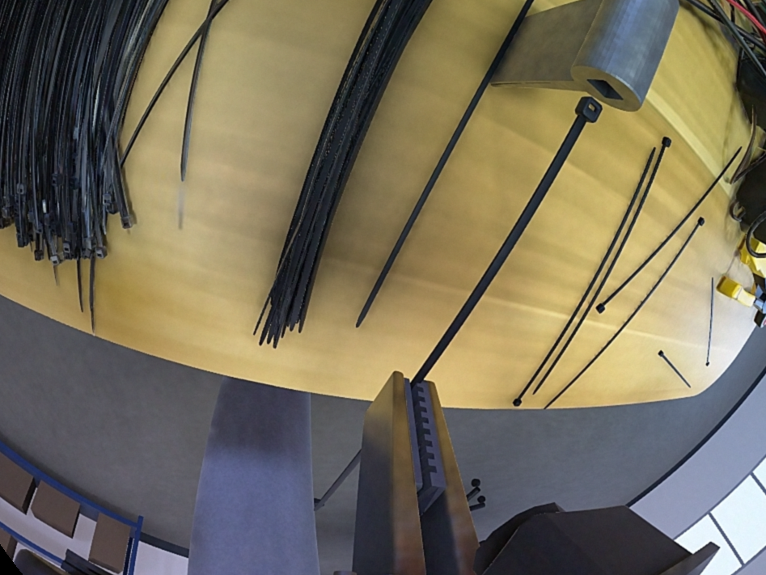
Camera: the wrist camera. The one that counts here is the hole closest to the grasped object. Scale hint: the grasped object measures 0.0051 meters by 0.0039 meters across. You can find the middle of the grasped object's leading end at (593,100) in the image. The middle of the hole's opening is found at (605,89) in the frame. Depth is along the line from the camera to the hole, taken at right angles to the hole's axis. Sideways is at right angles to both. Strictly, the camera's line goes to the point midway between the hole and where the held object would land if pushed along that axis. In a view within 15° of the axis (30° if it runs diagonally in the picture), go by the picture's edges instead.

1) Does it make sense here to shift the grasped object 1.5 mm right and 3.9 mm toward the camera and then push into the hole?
Not yet. That move goes the wrong way. Roll the grasped object 7 degrees clockwise, as seen from its rear end. Move the grasped object 1.5 mm right and 3.9 mm away from the camera. Then slide it straight in.

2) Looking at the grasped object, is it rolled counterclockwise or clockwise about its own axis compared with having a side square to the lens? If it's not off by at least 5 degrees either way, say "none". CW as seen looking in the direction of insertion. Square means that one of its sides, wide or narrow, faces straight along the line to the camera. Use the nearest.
Clockwise

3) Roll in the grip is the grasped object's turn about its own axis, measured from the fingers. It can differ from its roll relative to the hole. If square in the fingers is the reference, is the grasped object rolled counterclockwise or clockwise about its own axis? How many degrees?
Clockwise, 1 degree
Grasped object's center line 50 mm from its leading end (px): (495,269)
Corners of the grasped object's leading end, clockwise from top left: (581,94), (590,94), (604,107), (595,106)
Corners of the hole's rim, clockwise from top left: (585,79), (605,80), (624,100), (605,97)
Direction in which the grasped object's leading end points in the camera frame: [0.46, -0.82, -0.34]
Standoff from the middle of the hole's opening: 6.1 mm
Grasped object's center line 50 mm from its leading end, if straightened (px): (499,272)
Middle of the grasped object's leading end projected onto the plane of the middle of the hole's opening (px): (602,81)
